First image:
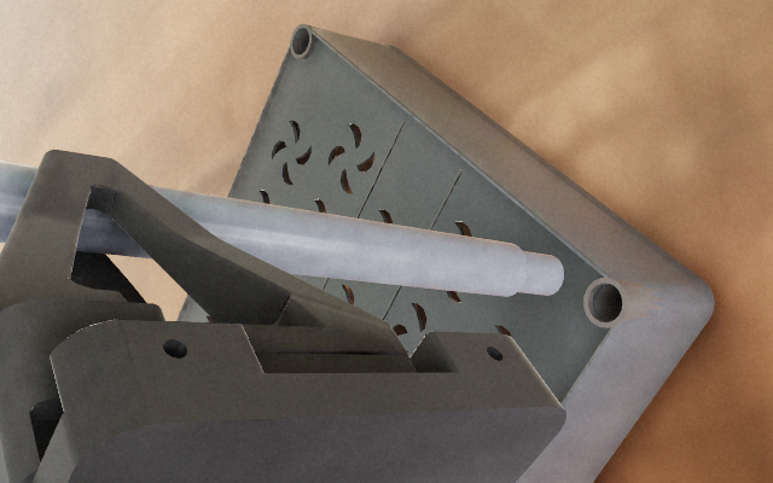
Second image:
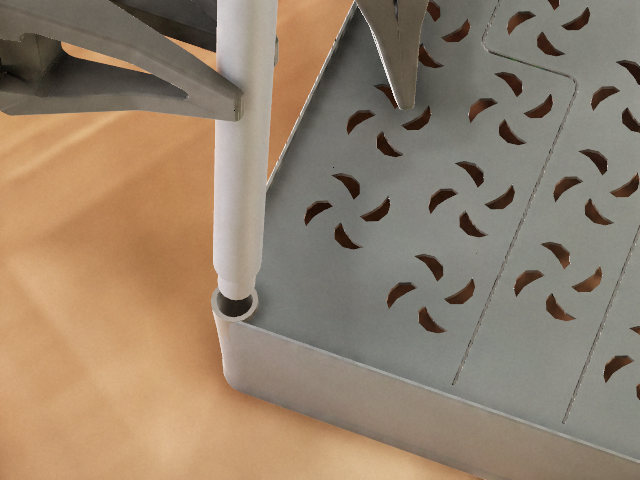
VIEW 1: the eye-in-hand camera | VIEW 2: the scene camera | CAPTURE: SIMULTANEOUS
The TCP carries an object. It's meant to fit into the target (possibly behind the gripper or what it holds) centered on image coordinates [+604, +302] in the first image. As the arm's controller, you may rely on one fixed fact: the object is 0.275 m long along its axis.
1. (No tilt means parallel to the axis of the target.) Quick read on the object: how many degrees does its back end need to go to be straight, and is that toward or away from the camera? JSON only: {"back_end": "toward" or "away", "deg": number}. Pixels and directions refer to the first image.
{"back_end": "toward", "deg": 6}
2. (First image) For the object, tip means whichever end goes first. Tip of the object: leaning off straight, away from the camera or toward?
Toward
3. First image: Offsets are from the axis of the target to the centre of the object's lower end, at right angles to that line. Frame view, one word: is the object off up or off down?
up
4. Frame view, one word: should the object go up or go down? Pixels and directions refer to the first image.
down
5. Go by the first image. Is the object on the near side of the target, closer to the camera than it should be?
No
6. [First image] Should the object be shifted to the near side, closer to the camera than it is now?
Yes
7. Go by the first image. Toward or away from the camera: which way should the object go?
Toward the camera
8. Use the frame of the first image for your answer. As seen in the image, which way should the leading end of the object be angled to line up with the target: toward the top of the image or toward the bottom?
top
